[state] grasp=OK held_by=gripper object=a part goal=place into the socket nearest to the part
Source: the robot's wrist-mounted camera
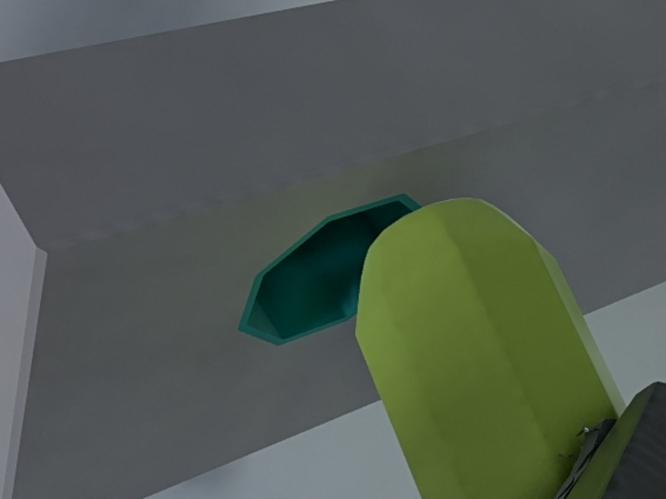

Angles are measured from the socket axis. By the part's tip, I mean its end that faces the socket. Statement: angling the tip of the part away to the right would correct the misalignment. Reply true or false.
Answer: false

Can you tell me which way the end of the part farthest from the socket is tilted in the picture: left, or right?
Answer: Left

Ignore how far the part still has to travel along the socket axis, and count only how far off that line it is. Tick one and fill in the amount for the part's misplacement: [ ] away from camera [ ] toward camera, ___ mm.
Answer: Toward camera, 5.6 mm

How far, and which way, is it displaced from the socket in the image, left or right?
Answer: 9.3 mm right
